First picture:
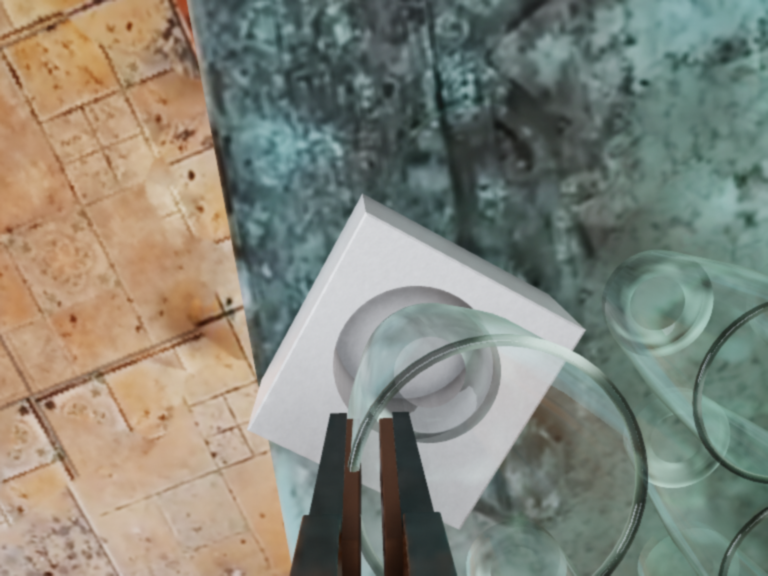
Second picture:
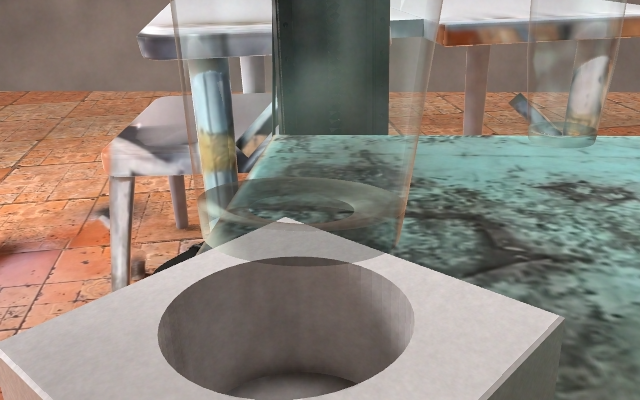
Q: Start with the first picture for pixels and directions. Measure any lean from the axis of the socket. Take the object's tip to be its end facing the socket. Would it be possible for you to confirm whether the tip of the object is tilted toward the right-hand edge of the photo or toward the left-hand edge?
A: It is tilted toward the left-hand edge.
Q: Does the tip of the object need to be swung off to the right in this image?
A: Yes.
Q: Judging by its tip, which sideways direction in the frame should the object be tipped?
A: Right
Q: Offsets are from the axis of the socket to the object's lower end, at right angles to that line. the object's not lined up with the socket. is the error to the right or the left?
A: to the right
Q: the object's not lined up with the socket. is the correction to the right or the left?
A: to the left
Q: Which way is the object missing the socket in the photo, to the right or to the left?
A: It's missing it to the right.
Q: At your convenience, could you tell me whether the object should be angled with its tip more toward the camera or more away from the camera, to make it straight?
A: Toward
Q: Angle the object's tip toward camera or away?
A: toward
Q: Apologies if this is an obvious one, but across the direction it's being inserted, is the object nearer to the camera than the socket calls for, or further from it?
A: nearer
